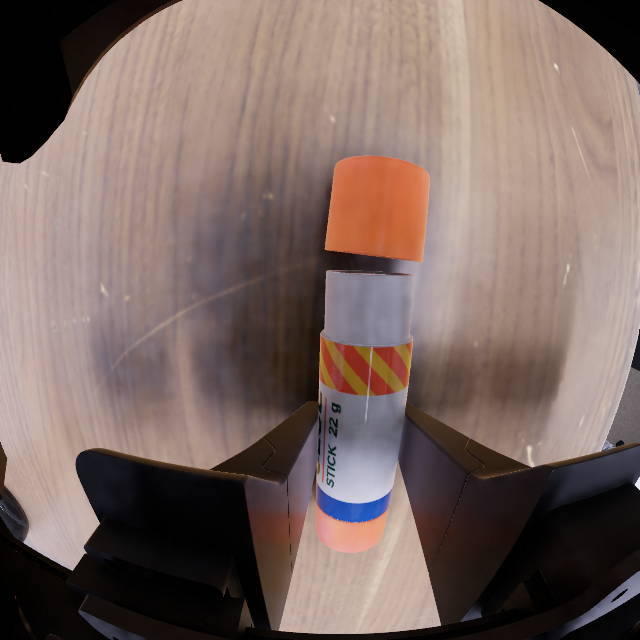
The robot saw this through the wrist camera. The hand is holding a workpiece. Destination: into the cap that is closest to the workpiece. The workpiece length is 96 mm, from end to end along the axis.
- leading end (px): [370, 272]
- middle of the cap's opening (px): [373, 255]
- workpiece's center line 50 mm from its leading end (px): [359, 431]
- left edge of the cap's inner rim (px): [328, 250]
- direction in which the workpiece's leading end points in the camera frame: [0.03, -0.98, -0.19]
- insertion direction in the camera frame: [0.11, -0.97, -0.20]
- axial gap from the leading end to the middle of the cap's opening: 4.8 mm
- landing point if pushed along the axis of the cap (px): [372, 255]

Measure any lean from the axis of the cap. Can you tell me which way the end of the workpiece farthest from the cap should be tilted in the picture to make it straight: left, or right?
Left

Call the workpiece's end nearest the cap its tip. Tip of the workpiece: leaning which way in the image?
Left
